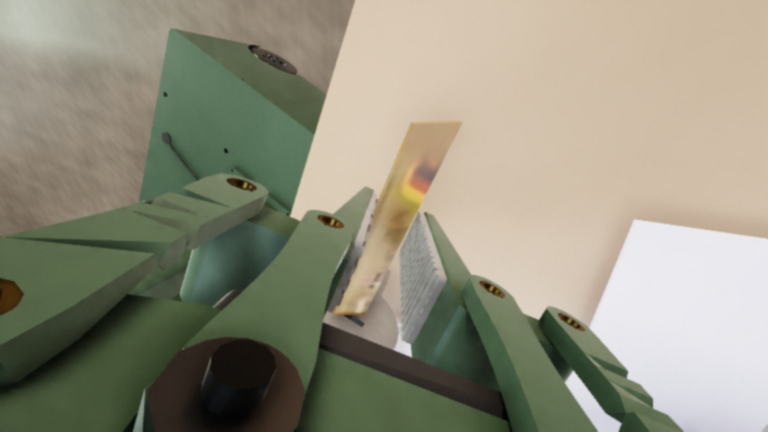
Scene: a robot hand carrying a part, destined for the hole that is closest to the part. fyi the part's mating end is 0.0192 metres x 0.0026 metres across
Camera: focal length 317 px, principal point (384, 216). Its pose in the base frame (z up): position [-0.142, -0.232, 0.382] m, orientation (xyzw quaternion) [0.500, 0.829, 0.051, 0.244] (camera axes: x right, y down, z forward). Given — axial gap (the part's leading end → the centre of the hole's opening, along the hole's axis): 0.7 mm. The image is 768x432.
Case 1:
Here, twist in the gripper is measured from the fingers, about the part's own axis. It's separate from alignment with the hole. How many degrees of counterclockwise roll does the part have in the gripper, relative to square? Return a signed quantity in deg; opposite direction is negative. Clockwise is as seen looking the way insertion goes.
26
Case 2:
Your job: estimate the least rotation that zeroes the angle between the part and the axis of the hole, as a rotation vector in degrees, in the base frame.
[0, 6, -2]
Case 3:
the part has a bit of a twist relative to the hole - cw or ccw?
ccw
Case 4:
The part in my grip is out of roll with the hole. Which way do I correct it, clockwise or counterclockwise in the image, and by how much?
Clockwise, by 41°.
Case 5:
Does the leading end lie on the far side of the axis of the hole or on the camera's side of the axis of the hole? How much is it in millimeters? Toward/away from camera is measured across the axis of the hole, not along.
0.0 mm
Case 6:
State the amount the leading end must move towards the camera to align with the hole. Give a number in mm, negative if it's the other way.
0.0
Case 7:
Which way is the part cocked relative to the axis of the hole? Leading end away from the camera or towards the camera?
towards
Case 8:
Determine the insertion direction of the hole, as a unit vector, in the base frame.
[1.00, 0.00, 0.00]
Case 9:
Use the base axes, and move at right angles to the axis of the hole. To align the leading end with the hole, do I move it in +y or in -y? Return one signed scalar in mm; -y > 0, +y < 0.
-0.3
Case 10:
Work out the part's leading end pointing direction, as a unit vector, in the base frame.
[0.99, 0.03, 0.10]
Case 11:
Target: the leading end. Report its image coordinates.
(347, 313)
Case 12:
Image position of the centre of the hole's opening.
(347, 315)
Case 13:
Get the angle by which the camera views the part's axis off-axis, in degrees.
51
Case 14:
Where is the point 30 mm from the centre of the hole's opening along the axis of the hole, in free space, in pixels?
(367, 274)
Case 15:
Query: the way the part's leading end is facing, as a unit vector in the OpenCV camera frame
[-0.38, 0.85, 0.36]
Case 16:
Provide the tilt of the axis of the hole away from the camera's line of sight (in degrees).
45
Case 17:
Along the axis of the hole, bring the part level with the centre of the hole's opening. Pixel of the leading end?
(347, 314)
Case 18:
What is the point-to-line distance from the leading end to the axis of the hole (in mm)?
0.3
